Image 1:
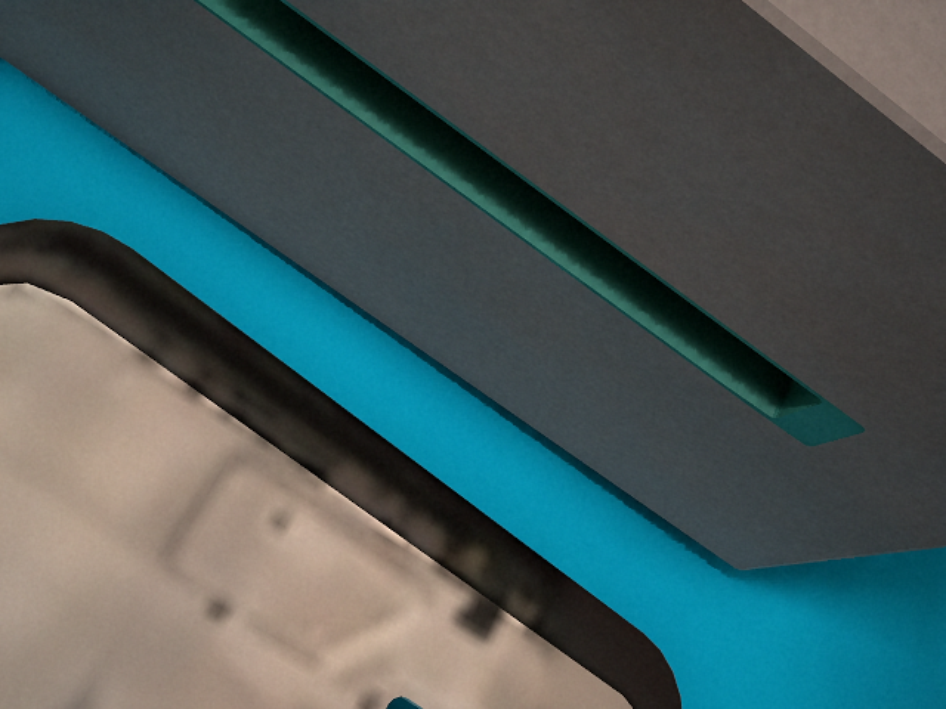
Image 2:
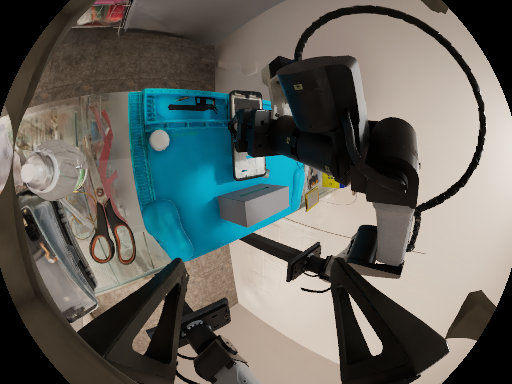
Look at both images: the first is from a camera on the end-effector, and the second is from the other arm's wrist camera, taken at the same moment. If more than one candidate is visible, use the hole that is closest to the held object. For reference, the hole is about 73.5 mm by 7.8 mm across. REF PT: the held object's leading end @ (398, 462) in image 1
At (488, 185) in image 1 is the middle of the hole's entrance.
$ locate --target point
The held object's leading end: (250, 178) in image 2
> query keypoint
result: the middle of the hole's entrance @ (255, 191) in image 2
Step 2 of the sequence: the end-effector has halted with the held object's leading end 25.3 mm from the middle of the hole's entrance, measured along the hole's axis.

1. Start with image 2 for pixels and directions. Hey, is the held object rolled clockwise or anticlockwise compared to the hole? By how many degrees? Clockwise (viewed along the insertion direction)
clockwise, 10 degrees

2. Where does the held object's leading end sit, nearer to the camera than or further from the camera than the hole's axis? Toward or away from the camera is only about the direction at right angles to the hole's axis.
nearer

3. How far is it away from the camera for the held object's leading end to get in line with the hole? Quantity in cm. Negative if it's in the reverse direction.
0.24

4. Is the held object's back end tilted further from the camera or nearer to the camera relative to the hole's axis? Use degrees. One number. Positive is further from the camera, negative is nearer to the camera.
-1

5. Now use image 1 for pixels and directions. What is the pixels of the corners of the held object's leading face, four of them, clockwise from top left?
(78, 203), (683, 660), (635, 653), (66, 230)

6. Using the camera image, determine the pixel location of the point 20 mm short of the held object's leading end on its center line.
(267, 678)

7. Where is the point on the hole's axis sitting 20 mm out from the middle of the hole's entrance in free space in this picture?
(375, 356)

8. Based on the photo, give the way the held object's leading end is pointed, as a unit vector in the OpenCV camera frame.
[0.47, -0.78, 0.42]

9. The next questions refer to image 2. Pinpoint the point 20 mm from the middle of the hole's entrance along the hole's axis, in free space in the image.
(254, 181)

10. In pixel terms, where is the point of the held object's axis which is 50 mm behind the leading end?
(248, 152)

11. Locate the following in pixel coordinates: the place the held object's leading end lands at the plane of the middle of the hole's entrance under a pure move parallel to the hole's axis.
(251, 191)

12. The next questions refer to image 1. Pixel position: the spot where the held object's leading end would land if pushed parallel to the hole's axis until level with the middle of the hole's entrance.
(533, 242)

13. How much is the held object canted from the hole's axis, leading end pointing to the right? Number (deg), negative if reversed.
0

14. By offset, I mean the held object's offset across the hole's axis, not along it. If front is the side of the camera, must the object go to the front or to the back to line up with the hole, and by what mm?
To the front, 4.2 mm.
